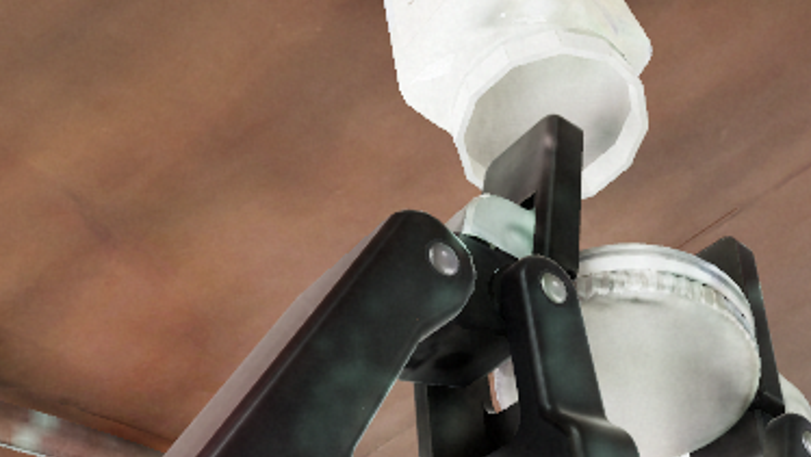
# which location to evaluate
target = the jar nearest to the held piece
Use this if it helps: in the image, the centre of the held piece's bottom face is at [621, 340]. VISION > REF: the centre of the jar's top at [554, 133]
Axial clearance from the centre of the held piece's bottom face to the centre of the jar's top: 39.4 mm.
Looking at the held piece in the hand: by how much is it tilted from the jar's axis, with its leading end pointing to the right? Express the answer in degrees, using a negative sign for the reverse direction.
11
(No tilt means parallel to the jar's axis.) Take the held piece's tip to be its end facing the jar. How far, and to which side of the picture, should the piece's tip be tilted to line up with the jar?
11° to the left
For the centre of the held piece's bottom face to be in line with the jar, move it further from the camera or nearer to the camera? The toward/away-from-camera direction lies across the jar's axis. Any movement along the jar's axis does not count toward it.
Nearer
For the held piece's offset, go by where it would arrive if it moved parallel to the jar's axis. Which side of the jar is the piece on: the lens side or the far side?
the far side
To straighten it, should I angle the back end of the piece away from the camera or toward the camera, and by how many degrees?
Away from the camera, 6 degrees
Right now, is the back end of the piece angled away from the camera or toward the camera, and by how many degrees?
Toward the camera, 6 degrees
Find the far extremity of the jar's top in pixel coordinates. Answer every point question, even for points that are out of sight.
[580, 200]
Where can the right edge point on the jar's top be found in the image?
[645, 96]
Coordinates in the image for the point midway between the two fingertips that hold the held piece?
[622, 199]
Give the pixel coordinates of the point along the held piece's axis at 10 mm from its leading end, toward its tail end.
[627, 387]
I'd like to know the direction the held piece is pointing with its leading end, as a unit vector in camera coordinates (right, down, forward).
[-0.01, -0.54, 0.84]
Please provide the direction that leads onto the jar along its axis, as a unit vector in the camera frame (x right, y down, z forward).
[-0.21, -0.56, 0.80]
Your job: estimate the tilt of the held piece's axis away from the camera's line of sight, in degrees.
47°
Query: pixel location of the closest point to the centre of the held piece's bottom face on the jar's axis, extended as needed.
[612, 276]
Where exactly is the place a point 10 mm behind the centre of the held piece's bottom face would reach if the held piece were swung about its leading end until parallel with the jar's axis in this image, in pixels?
[639, 388]
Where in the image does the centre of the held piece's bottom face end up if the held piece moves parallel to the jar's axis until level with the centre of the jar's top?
[564, 193]
